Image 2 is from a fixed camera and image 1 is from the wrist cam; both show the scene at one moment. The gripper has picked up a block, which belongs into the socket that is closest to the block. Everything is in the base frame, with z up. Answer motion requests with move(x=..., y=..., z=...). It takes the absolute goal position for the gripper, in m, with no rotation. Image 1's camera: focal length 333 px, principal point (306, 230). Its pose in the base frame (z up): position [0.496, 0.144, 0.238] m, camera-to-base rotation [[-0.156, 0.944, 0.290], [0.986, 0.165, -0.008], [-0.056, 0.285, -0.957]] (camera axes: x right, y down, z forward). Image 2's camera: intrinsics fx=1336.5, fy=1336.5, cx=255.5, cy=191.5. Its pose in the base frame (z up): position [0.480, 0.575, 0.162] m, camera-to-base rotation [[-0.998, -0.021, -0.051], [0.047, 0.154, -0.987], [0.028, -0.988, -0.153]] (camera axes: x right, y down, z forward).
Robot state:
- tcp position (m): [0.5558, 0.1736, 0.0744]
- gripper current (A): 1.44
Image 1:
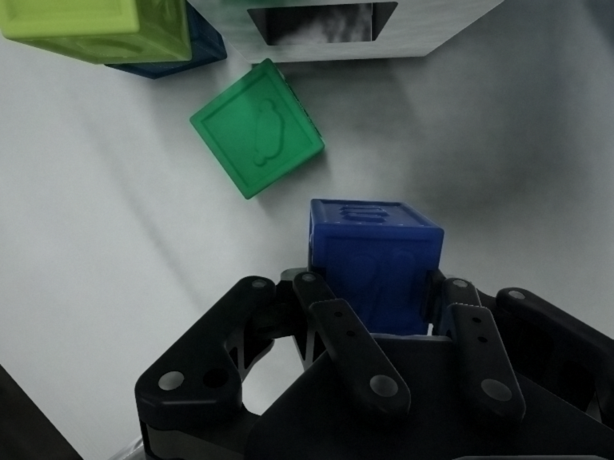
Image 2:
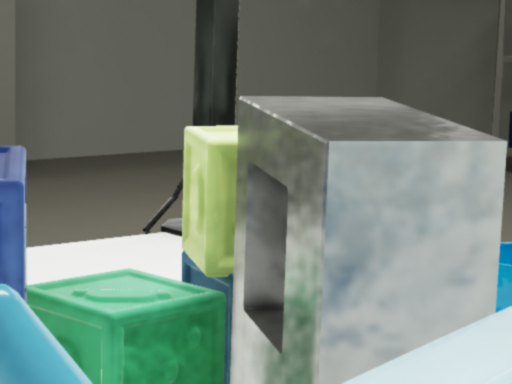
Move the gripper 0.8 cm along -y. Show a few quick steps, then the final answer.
Now at [0.5558, 0.1736, 0.0744]
Move by [0.0000, -0.0080, 0.0000]
x: 0.5558 + 0.0000 = 0.5558
y: 0.1736 - 0.0080 = 0.1656
z: 0.0744 + 0.0000 = 0.0744
Answer: move(x=0.5558, y=0.1656, z=0.0744)
